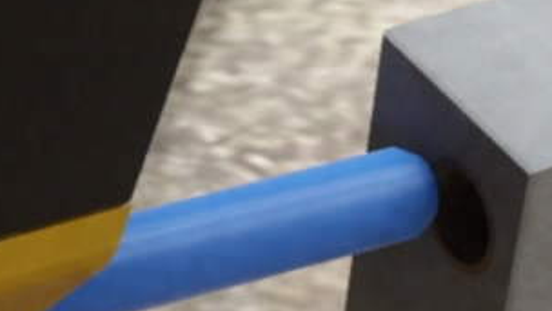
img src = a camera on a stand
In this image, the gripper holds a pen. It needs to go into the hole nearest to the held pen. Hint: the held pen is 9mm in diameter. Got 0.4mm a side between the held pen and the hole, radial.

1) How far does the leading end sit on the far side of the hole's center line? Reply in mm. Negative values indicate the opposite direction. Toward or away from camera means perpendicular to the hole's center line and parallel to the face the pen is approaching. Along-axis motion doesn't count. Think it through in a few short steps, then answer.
Leading end at (417, 188), hole at (459, 216)
Gap along the axis ≈ 2.4 mm
Pushed straight in, it lands at (437, 182)
Its miss has a component of 9.9 px to the far side
Scale that way ≈ 5.28 px/mm
Offset = 9.9 / 5.28 = 1.9 mm
Answer: 1.9
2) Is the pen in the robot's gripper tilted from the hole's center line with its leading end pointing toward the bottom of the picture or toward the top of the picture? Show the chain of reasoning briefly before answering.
Leading end at (417, 188)
30 mm back along its center line: (151, 258)
If it were straight, that would be at (152, 274)
The difference has a component of 15.1 px toward the top of the picture
At about 10.83 px/mm, that's 15.1 / 10.83 = 1.4 mm
Its back end leans asin(1.4 / 30) = 3° that way, so its leading end points toward the bottom of the picture
Answer: down
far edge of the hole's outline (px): (434, 224)
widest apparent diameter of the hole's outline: 102 px
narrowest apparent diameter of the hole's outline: 52 px
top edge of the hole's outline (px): (443, 167)
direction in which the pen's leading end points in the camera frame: [0.82, -0.26, 0.52]
